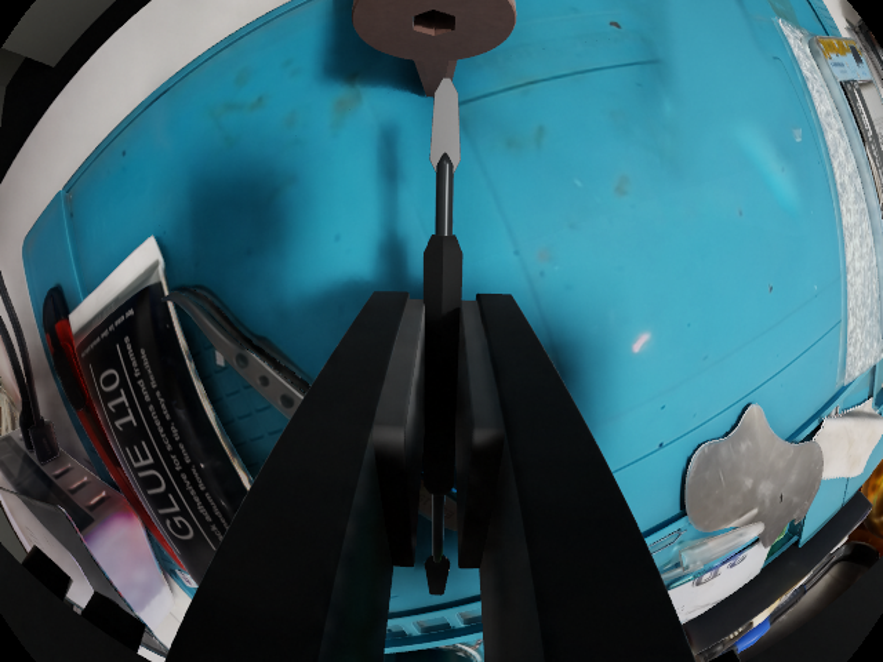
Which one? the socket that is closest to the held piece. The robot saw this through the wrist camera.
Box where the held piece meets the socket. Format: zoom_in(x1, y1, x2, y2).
zoom_in(230, 0, 540, 310)
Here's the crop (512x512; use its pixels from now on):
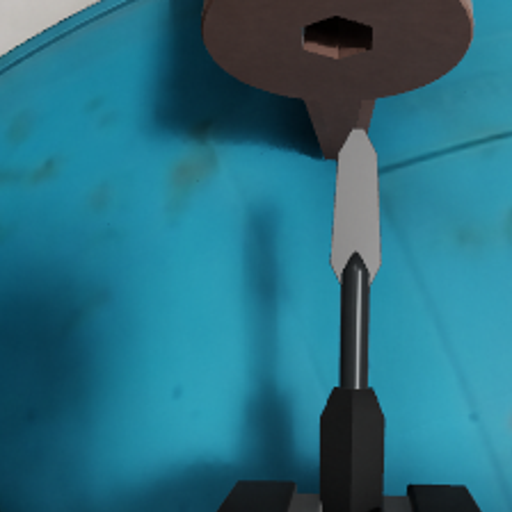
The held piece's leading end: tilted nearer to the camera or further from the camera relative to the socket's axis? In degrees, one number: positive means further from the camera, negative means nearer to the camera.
-8
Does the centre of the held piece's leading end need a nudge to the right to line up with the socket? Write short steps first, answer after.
Leading end at (358, 129), socket at (337, 38)
Gap along the axis ≈ 12.6 mm
Pushed straight in, it lands at (358, 40)
Its miss has a component of 21.4 px to the right
Scale that way ≈ 9.24 px/mm
Offset = 21.4 / 9.24 = 2.3 mm
So: No
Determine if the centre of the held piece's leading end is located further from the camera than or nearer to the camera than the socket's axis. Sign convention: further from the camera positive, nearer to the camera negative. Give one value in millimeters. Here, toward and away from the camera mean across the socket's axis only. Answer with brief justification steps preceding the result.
Leading end at (358, 129), socket at (337, 38)
Gap along the axis ≈ 12.6 mm
Pushed straight in, it lands at (358, 40)
Its miss has a component of 2.1 px further from the camera
Scale that way ≈ 5.04 px/mm
Offset = 2.1 / 5.04 = 0.4 mm
So: 0.4
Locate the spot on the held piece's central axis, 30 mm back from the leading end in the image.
(352, 407)
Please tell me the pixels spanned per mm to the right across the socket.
9.3
